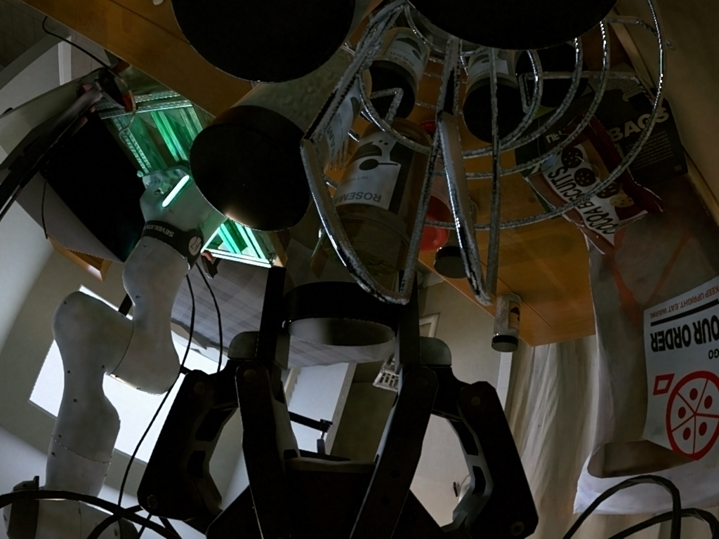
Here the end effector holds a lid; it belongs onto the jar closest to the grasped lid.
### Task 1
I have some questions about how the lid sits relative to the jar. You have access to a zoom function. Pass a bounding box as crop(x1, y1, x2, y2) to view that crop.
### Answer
crop(270, 180, 450, 360)
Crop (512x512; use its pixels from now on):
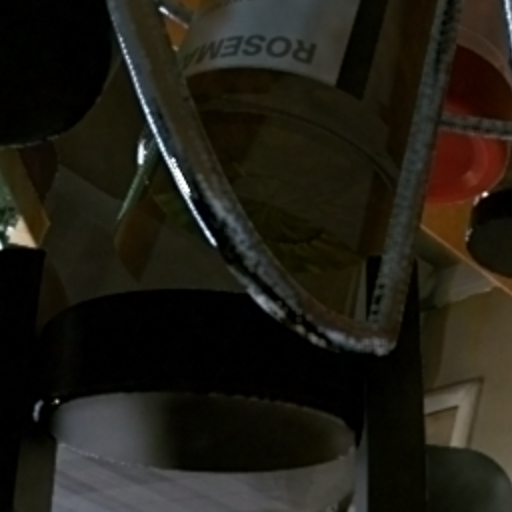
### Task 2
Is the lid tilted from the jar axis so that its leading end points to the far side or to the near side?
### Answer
Near side
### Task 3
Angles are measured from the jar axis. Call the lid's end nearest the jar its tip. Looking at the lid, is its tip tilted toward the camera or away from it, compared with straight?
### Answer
toward
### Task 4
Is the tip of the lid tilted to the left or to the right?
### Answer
The tip is tilted to the left.
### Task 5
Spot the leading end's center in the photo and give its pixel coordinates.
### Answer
[204, 351]
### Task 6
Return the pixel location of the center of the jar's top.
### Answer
[267, 205]
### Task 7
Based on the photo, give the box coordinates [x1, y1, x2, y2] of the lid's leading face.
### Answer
[41, 287, 367, 398]
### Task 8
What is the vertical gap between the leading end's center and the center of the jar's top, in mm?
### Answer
26.1 mm
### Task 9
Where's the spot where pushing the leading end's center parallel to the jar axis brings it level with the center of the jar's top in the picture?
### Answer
[254, 201]
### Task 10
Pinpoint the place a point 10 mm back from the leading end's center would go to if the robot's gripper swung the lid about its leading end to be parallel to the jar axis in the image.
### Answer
[182, 416]
